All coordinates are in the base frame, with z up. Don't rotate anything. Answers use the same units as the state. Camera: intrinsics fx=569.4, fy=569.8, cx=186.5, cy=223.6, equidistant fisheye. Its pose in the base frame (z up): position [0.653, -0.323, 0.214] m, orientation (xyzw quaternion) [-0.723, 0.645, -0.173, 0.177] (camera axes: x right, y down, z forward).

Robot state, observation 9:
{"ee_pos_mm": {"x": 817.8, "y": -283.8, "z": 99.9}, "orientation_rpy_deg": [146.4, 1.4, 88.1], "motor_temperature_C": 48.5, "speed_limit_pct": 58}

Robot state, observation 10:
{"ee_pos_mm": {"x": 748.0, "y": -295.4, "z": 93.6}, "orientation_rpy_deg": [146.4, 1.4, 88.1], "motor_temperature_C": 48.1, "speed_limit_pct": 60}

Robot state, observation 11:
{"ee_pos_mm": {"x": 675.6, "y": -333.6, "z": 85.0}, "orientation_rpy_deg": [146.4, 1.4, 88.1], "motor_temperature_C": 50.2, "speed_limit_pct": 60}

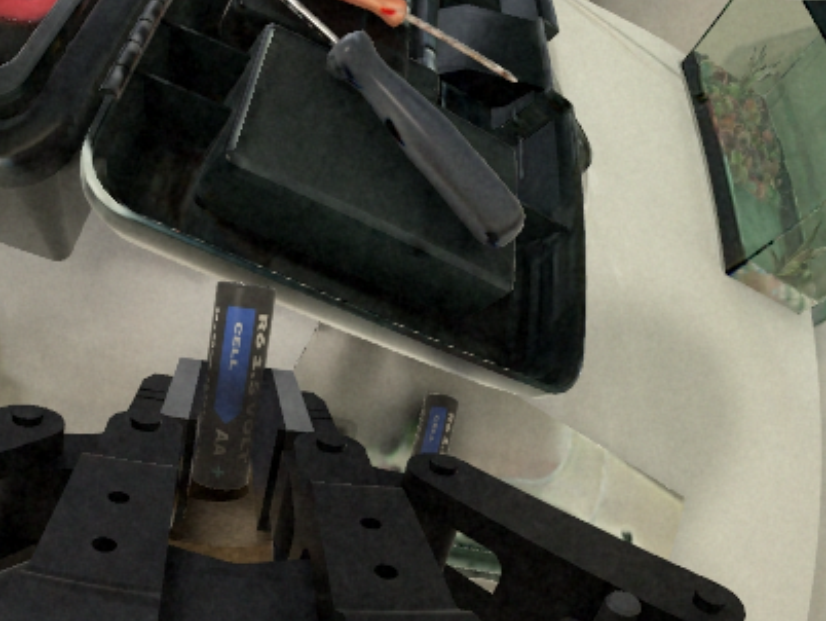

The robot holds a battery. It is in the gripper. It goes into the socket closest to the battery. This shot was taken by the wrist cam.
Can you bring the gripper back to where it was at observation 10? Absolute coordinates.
{"x": 748.0, "y": -295.4, "z": 93.6}
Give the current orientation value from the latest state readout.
[146.4, 1.4, 88.1]
